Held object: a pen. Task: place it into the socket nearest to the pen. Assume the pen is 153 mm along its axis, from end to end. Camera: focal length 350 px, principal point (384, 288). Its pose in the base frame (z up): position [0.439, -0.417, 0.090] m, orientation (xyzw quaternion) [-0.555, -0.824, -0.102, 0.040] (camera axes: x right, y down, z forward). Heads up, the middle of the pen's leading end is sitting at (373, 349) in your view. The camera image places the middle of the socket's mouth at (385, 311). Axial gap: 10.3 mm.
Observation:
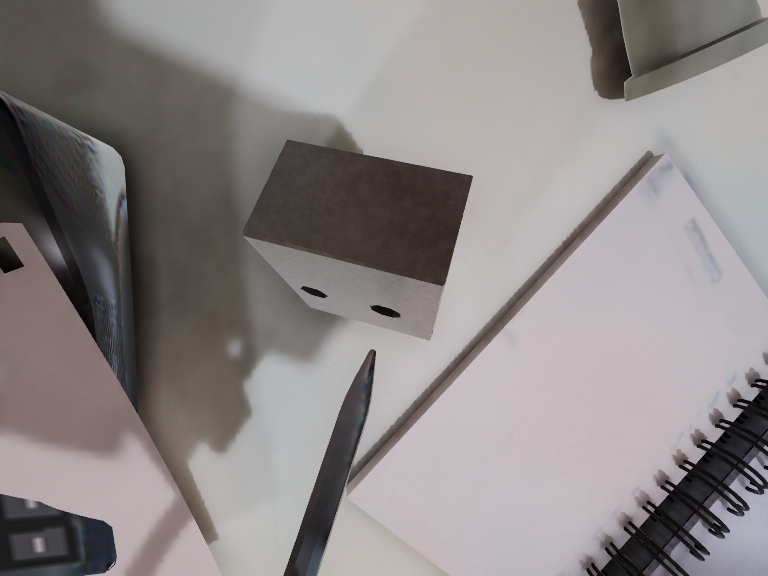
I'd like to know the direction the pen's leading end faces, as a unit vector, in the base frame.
[-0.94, -0.01, -0.33]
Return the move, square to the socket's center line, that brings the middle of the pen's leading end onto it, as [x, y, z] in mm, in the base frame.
[-1.2, -0.9, 3.2]
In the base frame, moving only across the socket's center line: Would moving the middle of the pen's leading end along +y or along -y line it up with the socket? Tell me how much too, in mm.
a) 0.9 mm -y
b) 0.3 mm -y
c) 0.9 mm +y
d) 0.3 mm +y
a
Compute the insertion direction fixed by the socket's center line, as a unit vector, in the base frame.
[-0.93, 0.00, -0.36]
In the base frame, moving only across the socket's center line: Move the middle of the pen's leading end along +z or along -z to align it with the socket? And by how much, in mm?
3.2 mm +z
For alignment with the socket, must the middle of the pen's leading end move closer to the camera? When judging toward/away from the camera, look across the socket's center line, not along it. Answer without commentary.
Yes
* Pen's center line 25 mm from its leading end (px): (344, 443)
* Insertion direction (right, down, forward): [0.29, -0.91, 0.31]
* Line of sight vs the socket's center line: 76°
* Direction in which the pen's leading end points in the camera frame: [0.29, -0.92, 0.27]
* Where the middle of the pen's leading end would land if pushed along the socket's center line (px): (384, 314)
